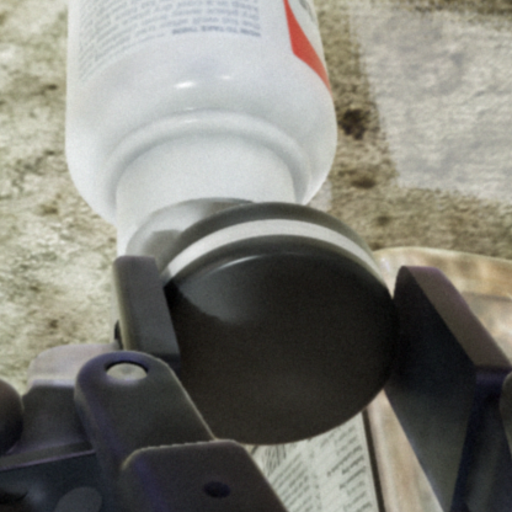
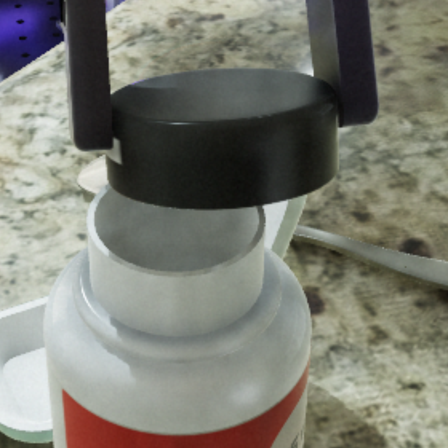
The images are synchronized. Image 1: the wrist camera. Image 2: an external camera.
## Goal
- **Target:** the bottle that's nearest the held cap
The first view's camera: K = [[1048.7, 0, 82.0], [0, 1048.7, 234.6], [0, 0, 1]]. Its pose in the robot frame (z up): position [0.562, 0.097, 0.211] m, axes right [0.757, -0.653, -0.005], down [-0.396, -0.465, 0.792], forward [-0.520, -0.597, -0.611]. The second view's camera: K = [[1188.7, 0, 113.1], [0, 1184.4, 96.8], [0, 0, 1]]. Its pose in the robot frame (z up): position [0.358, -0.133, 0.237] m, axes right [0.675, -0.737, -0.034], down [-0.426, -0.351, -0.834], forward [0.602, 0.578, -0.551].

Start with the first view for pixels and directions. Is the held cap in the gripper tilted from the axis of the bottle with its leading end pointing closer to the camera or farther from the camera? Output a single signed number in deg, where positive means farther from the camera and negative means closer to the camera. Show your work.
If it were straight, the held cap would be seen about 56° from end-on
It's seen about 37° from end-on
Its back end leans 56 - 37 = 19° closer to the camera, so its leading end points farther from the camera
Answer: +19

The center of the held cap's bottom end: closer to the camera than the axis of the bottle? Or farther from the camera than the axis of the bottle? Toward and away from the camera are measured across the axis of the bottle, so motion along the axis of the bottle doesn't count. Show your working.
The first view: leading end at [260, 302], bottle at [208, 255]
The second view: leading end at [222, 172], bottle at [175, 216]
Let g be the gap along the axis, d the offset away from the first view's camera, and s the offset to the right in the first view
s ≈ 8.0 mm
In the first view it looks 8.4 mm out along the axis: 0.81 g + 0.59 d - 0.02 s = 8.4
In the second view it looks 7.7 mm out along the axis: 0.77 g - 0.6 d + 0.2 s = 7.7
Solving: g = 9.3 mm, d = 1.8 mm
Answer: farther

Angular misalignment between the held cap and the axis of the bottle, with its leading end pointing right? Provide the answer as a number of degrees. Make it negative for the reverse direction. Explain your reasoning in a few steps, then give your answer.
Leading end at [260, 302]
10 mm back along its center line: [269, 339]
If it were straight, that would be at [267, 353]
The difference has a component of 3.2 px right
At about 6.31 px/mm, that's 3.2 / 6.31 = 0.5 mm
Its back end leans asin(0.5 / 10) = 3° that way, so its leading end points left
Answer: -3
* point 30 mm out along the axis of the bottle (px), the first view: [221, 411]
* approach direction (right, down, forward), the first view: [0.01, -0.79, 0.61]
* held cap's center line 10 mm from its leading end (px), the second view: [218, 116]
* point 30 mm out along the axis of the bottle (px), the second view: [174, 74]
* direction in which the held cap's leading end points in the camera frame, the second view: [0.08, 0.97, 0.24]
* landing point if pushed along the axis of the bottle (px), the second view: [221, 213]
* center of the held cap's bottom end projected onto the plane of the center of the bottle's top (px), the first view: [255, 257]
